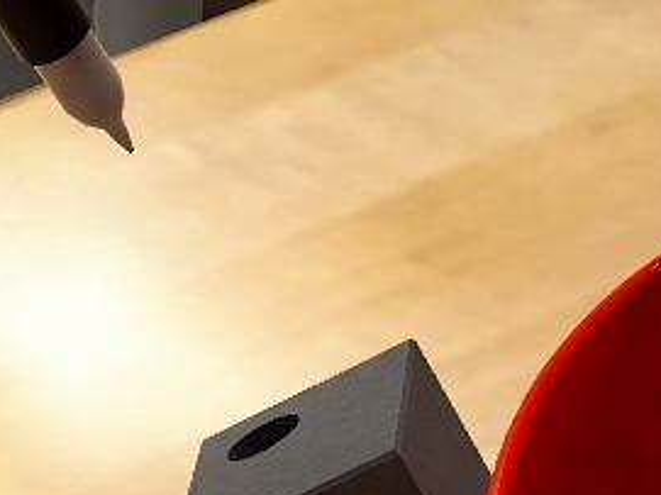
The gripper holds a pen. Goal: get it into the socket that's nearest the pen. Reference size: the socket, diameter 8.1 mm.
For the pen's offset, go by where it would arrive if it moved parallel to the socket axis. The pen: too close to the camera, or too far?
Too close
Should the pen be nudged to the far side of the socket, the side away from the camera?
Yes
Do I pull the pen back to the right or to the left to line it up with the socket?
left
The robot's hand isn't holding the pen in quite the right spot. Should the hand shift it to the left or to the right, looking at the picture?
It should shift it to the left.
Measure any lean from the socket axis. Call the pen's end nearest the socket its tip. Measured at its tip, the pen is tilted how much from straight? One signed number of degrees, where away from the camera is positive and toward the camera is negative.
+22°
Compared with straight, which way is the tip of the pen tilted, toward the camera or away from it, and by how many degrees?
Away from the camera, 22°
